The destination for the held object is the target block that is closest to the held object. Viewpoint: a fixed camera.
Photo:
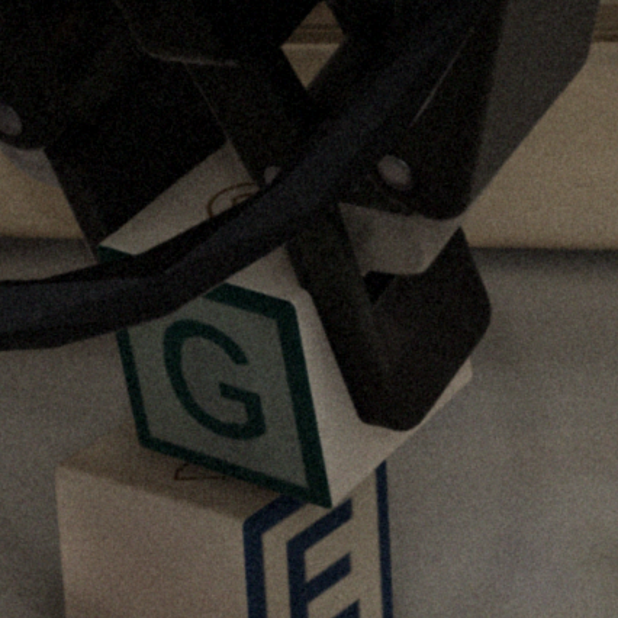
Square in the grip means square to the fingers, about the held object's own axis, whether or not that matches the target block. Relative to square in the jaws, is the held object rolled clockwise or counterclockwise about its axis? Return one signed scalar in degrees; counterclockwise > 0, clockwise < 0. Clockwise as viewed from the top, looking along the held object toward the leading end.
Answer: 0
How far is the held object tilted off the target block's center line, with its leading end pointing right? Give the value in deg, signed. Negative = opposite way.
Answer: 6
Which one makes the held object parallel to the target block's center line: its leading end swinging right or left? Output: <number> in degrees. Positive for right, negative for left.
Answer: -6
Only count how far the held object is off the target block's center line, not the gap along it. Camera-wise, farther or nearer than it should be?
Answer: Nearer
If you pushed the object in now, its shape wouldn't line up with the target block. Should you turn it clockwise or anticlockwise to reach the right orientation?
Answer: Turn it anticlockwise.
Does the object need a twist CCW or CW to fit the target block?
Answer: It needs a 3° twist CCW.
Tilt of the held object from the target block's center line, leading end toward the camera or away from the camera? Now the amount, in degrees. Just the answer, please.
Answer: away, 9°
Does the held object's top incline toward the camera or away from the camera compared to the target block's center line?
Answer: toward
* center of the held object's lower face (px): (306, 413)
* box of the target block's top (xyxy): [47, 372, 389, 523]
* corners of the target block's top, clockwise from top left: (47, 465), (195, 372), (389, 424), (245, 523)
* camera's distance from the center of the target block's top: 50.4 cm
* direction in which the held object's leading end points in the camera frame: [0.16, 0.82, 0.55]
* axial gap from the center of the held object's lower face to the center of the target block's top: 6 mm
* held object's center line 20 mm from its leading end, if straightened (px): (298, 264)
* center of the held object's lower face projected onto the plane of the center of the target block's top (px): (309, 457)
